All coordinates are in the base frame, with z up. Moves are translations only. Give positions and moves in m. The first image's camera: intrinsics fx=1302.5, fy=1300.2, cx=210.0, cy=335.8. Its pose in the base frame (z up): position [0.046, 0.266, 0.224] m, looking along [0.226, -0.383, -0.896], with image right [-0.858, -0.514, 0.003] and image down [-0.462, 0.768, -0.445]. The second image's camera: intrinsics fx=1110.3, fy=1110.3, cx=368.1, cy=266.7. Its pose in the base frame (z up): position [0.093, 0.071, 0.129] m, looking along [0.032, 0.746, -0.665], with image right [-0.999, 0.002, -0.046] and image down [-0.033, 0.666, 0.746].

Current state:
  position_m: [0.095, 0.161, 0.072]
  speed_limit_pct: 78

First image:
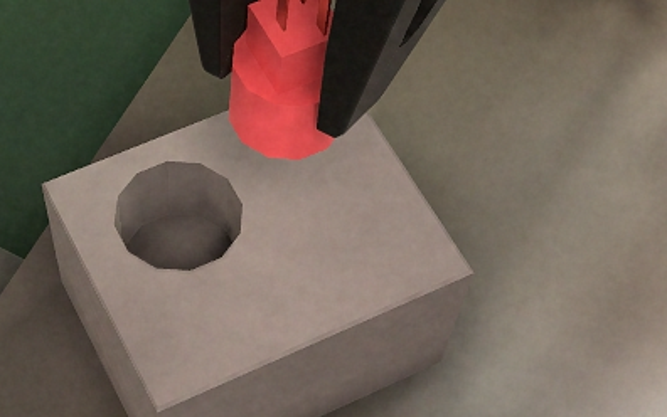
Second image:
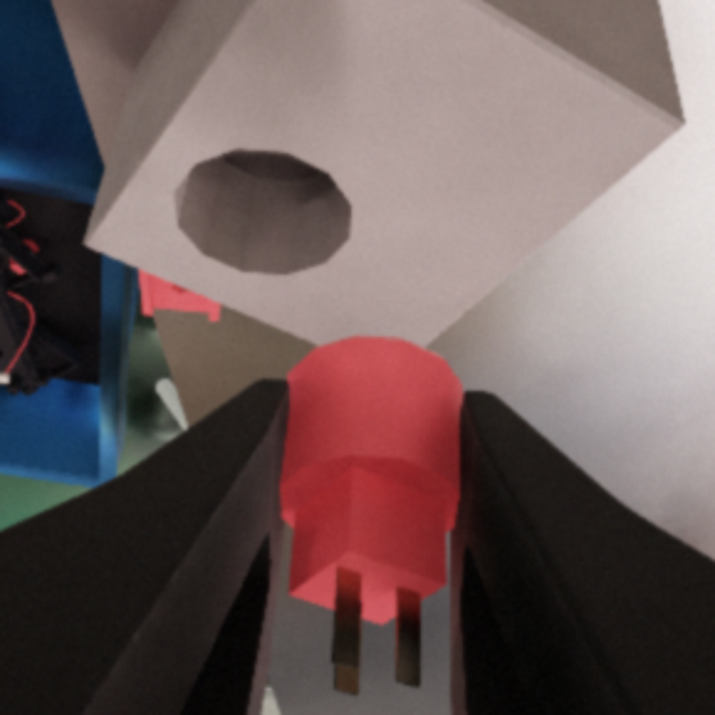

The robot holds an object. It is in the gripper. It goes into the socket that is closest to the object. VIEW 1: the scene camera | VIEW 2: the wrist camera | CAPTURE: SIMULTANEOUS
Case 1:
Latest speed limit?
78%
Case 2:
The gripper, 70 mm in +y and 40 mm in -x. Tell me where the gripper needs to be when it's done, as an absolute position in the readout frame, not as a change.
[0.055, 0.231, 0.072]
